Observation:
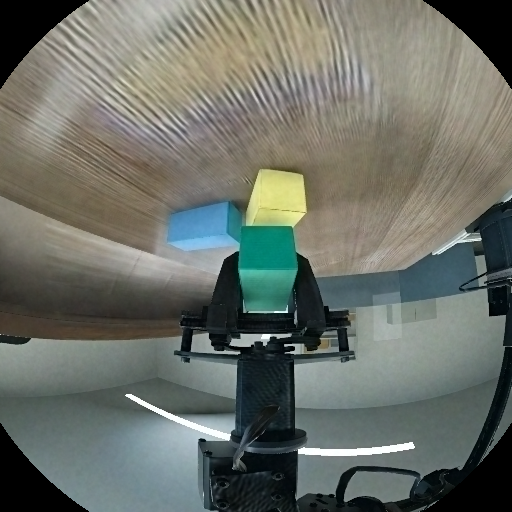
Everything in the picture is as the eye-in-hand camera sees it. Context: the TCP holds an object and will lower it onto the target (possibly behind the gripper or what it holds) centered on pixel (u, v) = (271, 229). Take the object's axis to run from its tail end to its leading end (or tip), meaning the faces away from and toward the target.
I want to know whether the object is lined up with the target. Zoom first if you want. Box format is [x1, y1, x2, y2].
[200, 180, 340, 320]
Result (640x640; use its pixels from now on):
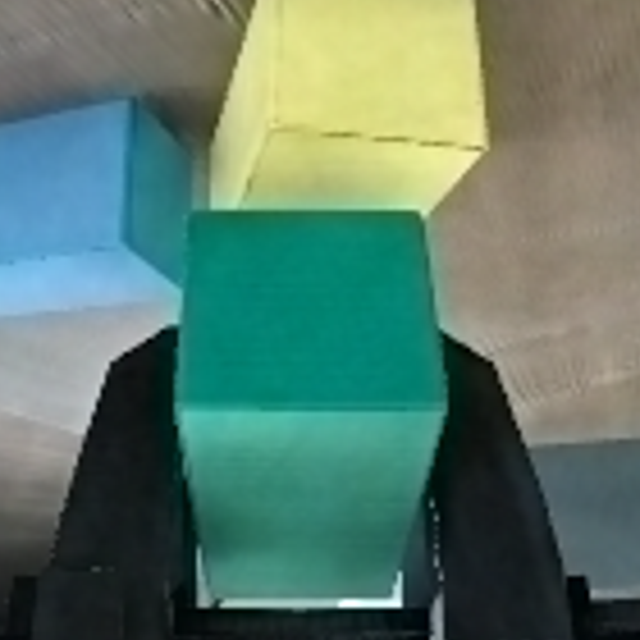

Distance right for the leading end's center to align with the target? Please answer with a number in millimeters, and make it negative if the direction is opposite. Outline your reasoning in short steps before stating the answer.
Leading end at x=302, y=346, target at x=325, y=227
Gap along the axis ≈ 17.9 mm
Pushed straight on, it lands at x=300, y=232
Its miss has a component of 24.4 px left
Scale that way ≈ 6.61 px/mm
Offset = 24.4 / 6.61 = 3.7 mm
=> 3.7

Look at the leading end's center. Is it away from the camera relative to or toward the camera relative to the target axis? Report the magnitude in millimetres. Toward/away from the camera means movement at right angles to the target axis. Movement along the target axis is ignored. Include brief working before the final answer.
Leading end at x=302, y=346, target at x=325, y=227
Gap along the axis ≈ 17.9 mm
Pushed straight on, it lands at x=300, y=232
Its miss has a component of 4.7 px away from the camera
Scale that way ≈ 2.42 px/mm
Offset = 4.7 / 2.42 = 1.9 mm
=> away, 1.9 mm

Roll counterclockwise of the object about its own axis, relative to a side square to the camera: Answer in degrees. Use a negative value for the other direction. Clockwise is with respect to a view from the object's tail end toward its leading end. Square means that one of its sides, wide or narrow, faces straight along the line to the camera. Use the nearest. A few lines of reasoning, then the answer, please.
Across its leading end, its midline runs from x=202, y=346 to x=401, y=346
Square to the camera, that would run from x=202, y=347 to x=401, y=345
So it's rolled about 1° clockwise
=> -1

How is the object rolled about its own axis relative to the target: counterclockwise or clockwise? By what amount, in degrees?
counterclockwise, 11°

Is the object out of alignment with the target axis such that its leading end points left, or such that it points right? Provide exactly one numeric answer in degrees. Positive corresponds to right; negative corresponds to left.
0

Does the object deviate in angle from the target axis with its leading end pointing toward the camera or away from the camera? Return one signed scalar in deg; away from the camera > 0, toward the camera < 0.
20

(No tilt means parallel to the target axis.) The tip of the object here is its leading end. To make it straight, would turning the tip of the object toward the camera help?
Yes
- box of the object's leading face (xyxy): [185, 205, 425, 445]
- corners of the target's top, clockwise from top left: x=267, y=126, x=493, y=149, x=362, y=293, x=204, y=284
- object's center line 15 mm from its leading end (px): x=303, y=435
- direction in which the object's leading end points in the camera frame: [0.02, -0.82, 0.57]
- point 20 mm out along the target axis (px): x=327, y=356
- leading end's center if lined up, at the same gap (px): x=327, y=342
